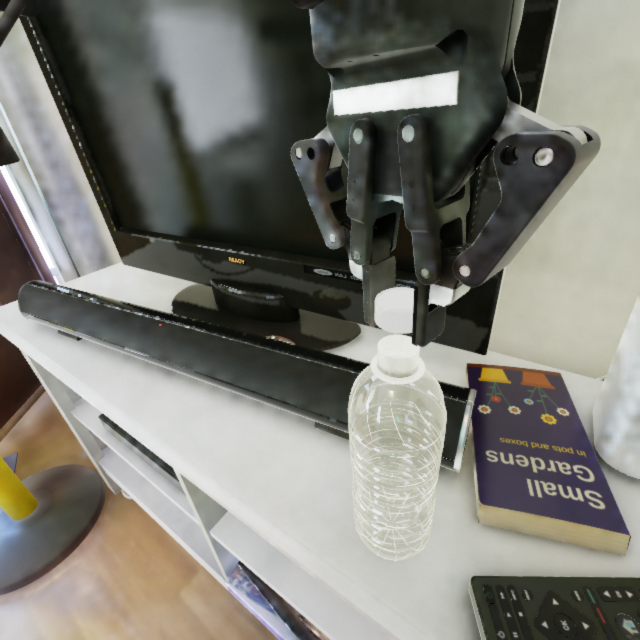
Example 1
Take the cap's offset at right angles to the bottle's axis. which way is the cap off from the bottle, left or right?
right
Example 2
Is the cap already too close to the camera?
No
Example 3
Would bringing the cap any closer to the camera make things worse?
No
